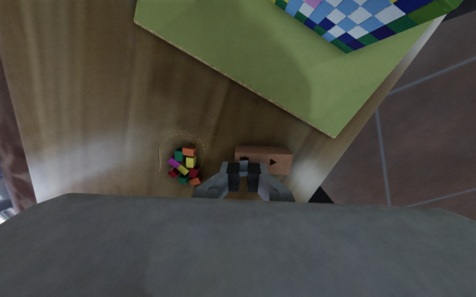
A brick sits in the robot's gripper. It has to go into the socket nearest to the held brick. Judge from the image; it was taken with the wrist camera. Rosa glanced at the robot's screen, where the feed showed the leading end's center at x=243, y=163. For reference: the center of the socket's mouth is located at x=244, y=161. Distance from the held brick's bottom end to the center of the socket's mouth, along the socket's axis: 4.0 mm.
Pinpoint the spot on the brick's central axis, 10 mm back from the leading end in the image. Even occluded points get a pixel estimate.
x=243, y=172

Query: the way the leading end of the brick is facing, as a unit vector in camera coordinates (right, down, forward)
[0.05, -0.71, 0.70]

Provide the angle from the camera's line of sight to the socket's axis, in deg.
27

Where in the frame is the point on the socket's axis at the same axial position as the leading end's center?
x=244, y=163

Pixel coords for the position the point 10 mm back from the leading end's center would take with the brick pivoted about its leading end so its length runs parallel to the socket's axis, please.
x=243, y=168

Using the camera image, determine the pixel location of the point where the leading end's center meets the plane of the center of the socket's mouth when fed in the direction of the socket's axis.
x=243, y=161

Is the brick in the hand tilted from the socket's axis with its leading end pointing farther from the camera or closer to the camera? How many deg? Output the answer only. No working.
24° closer

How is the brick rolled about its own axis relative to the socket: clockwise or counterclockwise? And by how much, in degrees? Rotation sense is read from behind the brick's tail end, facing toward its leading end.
Hard to tell from this view: somewhere between 0° and 31° counterclockwise. I'd look again from closer, or from another side.

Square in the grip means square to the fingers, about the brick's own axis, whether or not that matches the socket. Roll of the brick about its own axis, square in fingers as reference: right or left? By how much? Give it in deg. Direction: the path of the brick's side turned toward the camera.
Hard to tell from this view: somewhere between 29° left and 2° right. A closer look or another angle would help.

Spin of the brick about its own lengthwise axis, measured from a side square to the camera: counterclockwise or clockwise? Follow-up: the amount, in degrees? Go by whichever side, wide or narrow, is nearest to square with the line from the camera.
Unclear from this view: probably between 15° clockwise and 16° counterclockwise. I'd look again from closer, or from another side.

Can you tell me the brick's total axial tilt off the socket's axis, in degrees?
24
